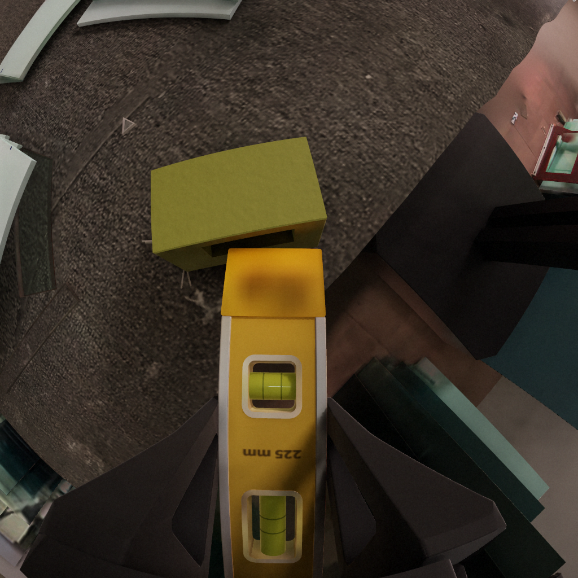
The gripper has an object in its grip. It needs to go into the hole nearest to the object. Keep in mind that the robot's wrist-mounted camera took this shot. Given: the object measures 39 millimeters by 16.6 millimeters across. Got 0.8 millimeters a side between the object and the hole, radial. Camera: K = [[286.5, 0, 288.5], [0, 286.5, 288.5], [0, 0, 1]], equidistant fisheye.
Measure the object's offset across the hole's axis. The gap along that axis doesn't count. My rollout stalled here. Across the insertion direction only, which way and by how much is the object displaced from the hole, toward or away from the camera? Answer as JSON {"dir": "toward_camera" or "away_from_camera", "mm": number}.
{"dir": "toward_camera", "mm": 5}
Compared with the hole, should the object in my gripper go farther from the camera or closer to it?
It should go farther from the camera.
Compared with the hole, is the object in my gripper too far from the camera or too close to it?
It's too close to the camera.
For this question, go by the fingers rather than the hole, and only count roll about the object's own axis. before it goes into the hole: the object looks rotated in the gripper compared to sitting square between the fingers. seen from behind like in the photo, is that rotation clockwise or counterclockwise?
counterclockwise
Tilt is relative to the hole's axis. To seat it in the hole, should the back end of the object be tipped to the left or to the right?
right
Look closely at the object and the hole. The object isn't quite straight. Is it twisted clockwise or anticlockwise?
clockwise
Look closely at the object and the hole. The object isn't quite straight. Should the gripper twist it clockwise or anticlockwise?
anticlockwise
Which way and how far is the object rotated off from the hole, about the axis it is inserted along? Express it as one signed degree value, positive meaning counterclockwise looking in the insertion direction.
-3°
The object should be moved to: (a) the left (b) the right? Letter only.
a
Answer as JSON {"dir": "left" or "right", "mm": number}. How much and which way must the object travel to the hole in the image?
{"dir": "left", "mm": 10}
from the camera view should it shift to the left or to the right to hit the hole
to the left
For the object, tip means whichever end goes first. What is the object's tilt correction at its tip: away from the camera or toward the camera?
The tip needs 10° toward the camera.
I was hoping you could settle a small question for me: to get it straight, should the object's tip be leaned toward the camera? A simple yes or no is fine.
Yes
